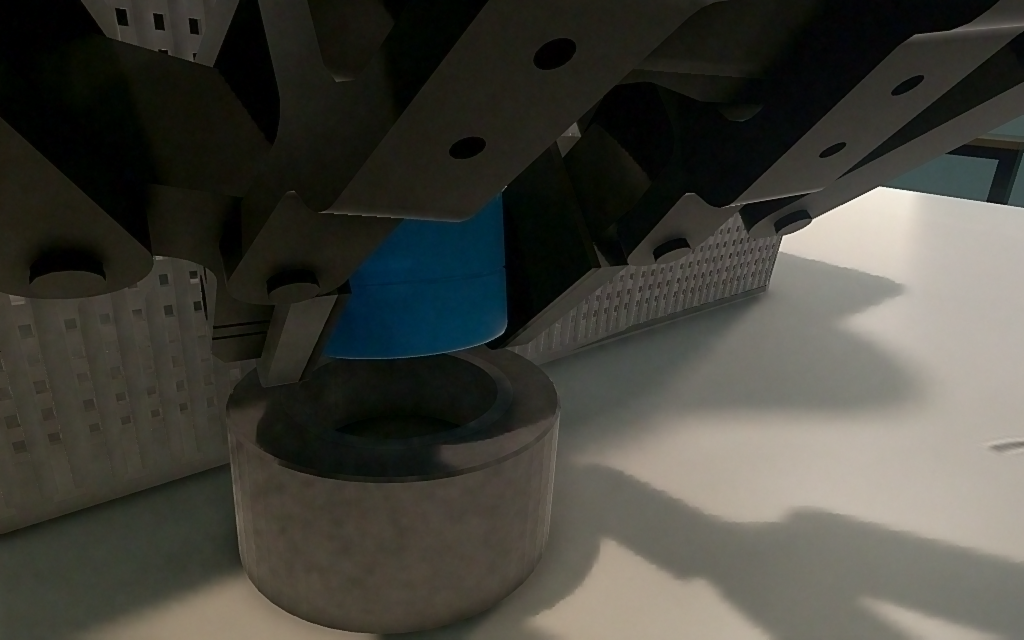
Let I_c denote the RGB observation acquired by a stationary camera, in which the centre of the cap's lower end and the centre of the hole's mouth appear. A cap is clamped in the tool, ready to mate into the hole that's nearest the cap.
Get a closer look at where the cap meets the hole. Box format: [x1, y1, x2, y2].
[230, 120, 620, 510]
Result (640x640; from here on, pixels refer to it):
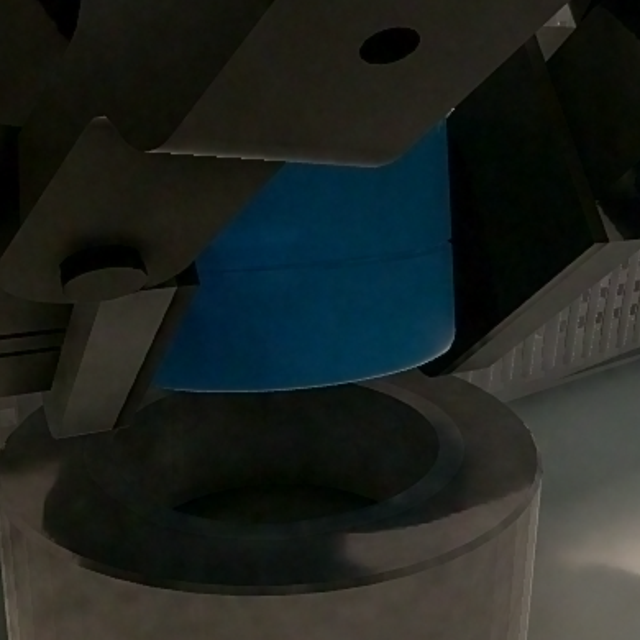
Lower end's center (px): (296, 359)
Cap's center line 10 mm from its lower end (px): (287, 261)
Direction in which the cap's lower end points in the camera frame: [0.06, 0.98, 0.17]
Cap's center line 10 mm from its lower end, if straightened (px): (297, 264)
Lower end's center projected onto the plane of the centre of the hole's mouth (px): (296, 452)

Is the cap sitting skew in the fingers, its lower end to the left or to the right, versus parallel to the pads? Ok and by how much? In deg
1° right

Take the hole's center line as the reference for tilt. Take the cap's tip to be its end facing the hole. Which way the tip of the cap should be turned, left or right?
It should be turned to the left.

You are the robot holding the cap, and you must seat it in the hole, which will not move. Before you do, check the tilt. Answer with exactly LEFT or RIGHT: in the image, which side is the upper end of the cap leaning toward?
LEFT

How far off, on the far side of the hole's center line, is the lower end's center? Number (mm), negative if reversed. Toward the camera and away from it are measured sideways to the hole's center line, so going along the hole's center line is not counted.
-3.0

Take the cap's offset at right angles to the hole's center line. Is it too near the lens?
Yes

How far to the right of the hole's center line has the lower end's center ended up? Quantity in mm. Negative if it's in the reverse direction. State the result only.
+1.8

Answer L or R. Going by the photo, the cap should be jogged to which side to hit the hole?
L

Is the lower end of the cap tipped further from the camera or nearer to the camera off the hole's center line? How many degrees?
11° nearer

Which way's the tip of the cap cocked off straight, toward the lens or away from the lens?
Toward
